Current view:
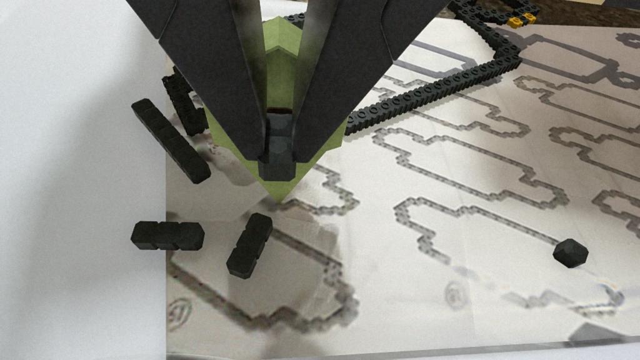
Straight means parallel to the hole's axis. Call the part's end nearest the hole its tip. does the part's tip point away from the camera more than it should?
yes
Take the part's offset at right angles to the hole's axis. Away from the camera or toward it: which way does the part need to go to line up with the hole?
away
